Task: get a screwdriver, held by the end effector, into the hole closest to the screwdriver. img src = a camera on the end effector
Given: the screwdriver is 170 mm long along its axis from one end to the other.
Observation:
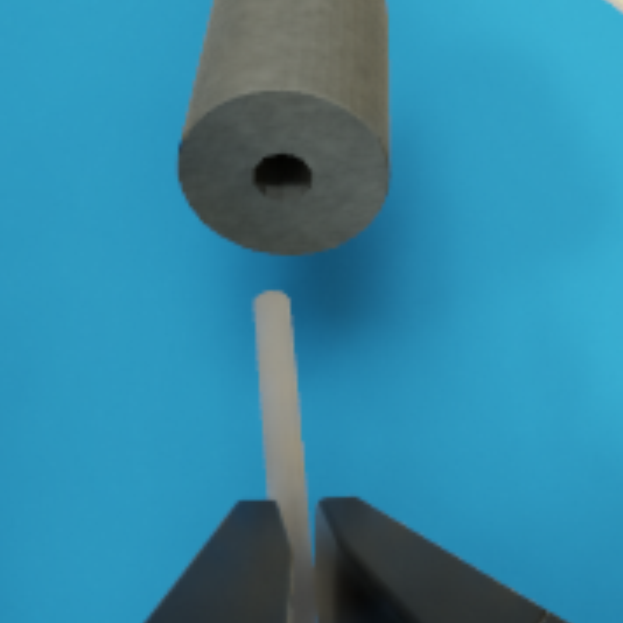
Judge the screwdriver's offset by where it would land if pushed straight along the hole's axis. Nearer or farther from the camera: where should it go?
nearer
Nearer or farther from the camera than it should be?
farther
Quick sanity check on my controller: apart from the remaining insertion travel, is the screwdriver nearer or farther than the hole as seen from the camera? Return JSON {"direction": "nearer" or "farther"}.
{"direction": "farther"}
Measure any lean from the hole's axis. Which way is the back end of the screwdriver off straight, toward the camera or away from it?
Away from the camera, by 10.0°.
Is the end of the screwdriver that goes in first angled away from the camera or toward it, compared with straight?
toward
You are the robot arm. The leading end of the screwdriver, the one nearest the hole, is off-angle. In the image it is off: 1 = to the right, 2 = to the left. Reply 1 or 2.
2
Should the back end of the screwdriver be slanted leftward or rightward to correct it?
It should be slanted leftward.
